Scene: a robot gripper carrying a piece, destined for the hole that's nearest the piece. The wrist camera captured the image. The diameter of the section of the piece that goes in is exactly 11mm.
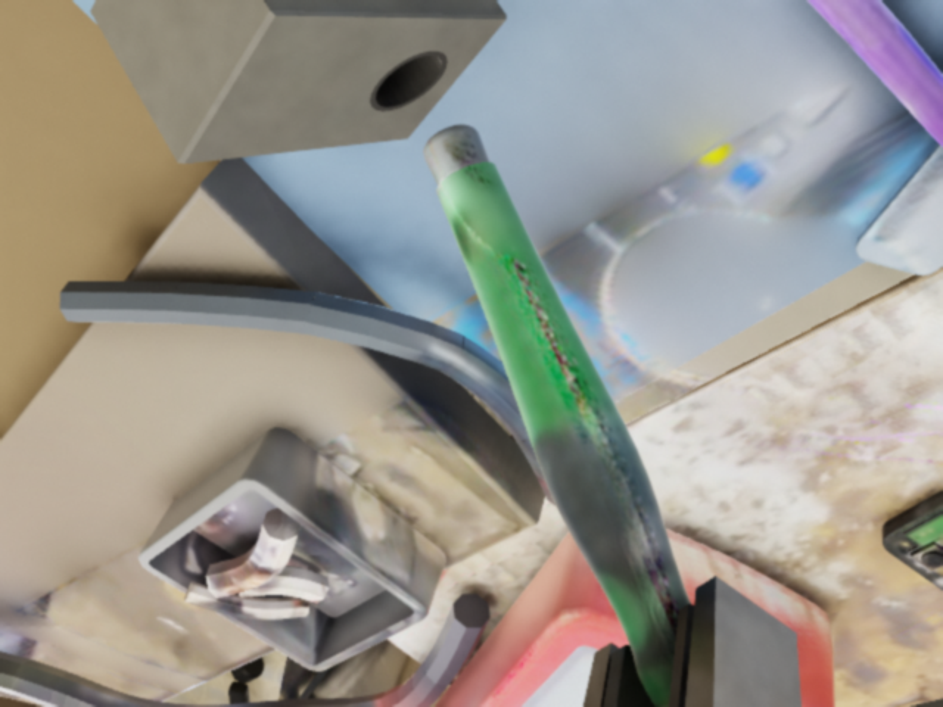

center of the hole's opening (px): (409, 81)
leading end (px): (447, 136)
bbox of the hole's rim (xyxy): [375, 55, 442, 107]
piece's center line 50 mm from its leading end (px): (571, 418)
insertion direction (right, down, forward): [-0.52, -0.84, 0.19]
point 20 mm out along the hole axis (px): (471, 179)
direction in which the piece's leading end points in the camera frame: [-0.39, -0.90, 0.18]
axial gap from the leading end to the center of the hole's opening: 11.4 mm
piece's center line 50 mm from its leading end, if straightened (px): (614, 395)
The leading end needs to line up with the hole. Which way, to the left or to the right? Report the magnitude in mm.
left, 0.5 mm
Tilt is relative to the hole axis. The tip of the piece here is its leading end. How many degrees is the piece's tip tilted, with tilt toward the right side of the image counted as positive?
8°
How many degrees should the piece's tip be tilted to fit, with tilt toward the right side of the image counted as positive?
-8°
